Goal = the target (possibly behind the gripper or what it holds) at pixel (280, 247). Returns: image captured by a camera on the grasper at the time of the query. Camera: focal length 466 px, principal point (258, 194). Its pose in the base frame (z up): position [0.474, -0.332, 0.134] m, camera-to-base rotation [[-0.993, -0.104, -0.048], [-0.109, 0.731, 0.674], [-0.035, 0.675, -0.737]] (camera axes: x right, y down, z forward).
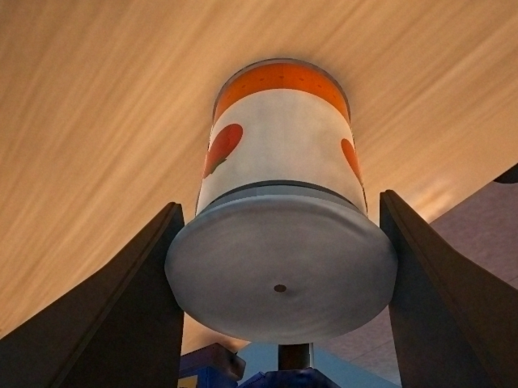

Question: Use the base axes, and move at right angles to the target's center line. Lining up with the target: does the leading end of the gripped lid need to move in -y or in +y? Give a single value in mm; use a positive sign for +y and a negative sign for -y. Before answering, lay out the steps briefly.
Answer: Move right ≈ 0.1 mm, along [-0.99, -0.14, 0.00]
Move away from the camera ≈ 12.4 mm, along [-0.14, 0.99, 0.00]
y: 0.1 × -0.14 + 12.4 × 0.99 = 12.3 mm
=> 12.3

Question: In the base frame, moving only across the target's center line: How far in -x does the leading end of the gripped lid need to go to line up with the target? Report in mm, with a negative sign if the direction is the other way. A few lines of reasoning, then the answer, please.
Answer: Move right ≈ 0.1 mm, along [-0.99, -0.14, 0.00]
Move away from the camera ≈ 12.4 mm, along [-0.14, 0.99, 0.00]
x: 0.1 × -0.99 + 12.4 × -0.14 = -1.8 mm
=> 1.8

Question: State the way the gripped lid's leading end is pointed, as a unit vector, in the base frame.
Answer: [0.00, 0.00, -1.00]

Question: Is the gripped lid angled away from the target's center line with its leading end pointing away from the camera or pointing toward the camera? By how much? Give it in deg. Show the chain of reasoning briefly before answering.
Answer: Leading end at (280, 258)
10 mm back along its center line: (280, 298)
If it were straight, that would be at (280, 298)
The difference has a component of 0.1 px away from the camera
At about 3.03 px/mm, that's 0.1 / 3.03 = 0.0 mm
Its rear end leans asin(0.0 / 10) = 0° that way
=> 0°

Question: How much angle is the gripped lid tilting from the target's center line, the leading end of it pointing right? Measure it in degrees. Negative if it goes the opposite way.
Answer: 0

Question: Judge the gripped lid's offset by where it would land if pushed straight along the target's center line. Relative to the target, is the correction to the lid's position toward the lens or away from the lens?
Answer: Away from the lens

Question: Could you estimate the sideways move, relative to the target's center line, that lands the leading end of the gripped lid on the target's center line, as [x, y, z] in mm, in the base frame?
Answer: [-1.8, 12.3, 0.0]

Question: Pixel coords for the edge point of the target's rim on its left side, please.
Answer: (196, 246)

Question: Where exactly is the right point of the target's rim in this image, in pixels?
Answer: (366, 247)

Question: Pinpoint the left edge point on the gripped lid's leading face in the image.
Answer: (182, 257)

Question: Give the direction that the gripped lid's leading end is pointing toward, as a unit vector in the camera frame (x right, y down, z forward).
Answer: [0.04, -0.68, 0.73]

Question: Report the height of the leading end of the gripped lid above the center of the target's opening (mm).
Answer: 13.8 mm

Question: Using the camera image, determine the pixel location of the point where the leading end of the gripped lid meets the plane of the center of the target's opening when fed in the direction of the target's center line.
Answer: (280, 211)
